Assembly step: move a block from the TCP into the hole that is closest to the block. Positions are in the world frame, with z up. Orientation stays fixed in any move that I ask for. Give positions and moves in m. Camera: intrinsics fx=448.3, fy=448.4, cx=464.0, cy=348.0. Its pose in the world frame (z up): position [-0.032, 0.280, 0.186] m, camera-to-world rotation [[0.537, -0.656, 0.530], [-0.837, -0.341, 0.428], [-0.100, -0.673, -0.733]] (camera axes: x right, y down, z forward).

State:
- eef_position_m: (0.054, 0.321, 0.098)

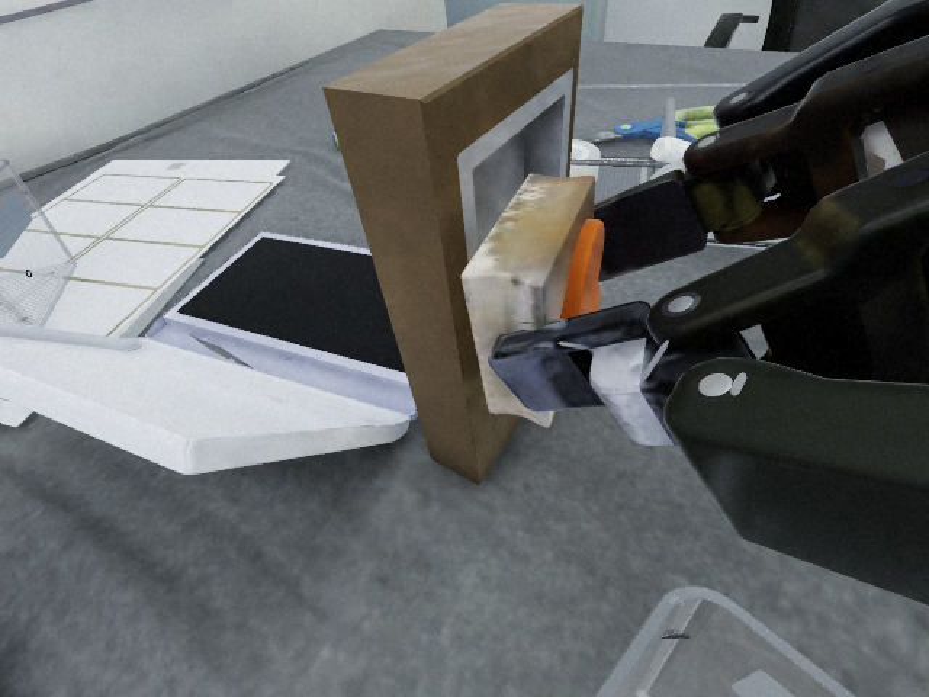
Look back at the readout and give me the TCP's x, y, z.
(0.054, 0.321, 0.098)
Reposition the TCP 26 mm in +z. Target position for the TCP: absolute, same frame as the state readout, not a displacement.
(0.054, 0.321, 0.124)
